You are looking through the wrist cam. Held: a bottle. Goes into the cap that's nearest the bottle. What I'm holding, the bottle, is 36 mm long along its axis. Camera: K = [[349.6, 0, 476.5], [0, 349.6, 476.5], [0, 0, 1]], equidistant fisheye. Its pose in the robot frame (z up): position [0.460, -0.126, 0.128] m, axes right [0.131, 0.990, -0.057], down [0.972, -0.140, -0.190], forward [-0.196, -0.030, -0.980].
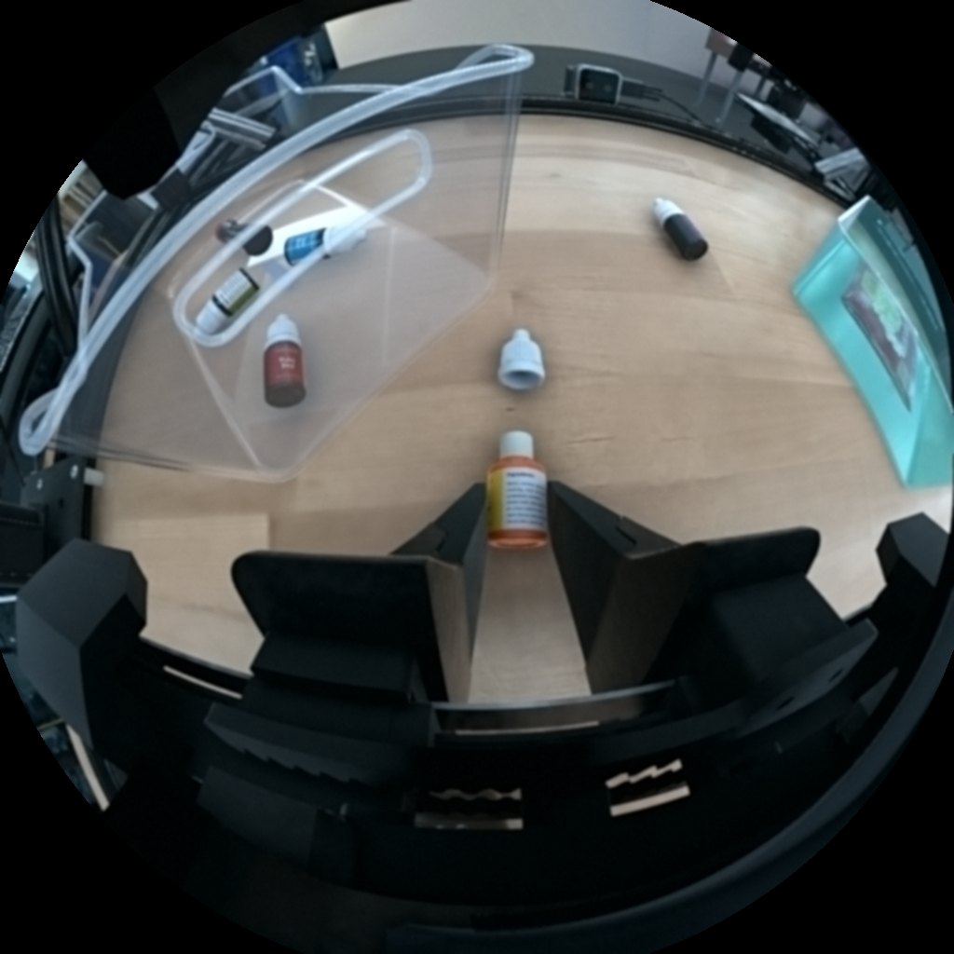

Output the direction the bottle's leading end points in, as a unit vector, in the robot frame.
[-0.97, 0.15, -0.18]

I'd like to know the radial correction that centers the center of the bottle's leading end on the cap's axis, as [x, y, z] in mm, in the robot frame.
[0.3, 1.8, -3.1]

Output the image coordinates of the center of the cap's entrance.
(521, 380)

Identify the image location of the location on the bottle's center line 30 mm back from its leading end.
(517, 524)

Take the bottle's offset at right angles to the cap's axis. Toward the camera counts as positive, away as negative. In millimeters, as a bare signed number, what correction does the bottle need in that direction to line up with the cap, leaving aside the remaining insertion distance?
-3.2

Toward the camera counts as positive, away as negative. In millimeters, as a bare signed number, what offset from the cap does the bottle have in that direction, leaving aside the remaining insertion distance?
3.2

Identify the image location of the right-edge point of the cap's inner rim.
(540, 380)

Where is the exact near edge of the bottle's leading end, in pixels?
(516, 431)

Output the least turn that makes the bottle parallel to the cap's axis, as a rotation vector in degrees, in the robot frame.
[2, 10, -1]

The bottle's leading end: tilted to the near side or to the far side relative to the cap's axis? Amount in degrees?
Far side, 10°

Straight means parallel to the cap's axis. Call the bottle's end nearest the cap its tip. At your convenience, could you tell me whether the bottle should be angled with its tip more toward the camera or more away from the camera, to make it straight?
Toward

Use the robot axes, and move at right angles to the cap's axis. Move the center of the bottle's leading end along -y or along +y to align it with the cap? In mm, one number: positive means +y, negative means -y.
1.8

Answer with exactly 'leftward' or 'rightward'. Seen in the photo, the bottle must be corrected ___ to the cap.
rightward

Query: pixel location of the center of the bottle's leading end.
(516, 439)

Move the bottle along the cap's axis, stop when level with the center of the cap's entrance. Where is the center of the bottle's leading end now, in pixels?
(516, 376)

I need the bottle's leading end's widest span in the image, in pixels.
31 px

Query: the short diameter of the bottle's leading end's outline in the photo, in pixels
14 px

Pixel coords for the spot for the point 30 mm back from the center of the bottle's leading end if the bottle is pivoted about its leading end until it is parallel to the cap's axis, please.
(514, 527)

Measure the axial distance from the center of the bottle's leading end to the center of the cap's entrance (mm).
24.2 mm

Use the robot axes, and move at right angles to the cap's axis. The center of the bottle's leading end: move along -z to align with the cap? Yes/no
Yes
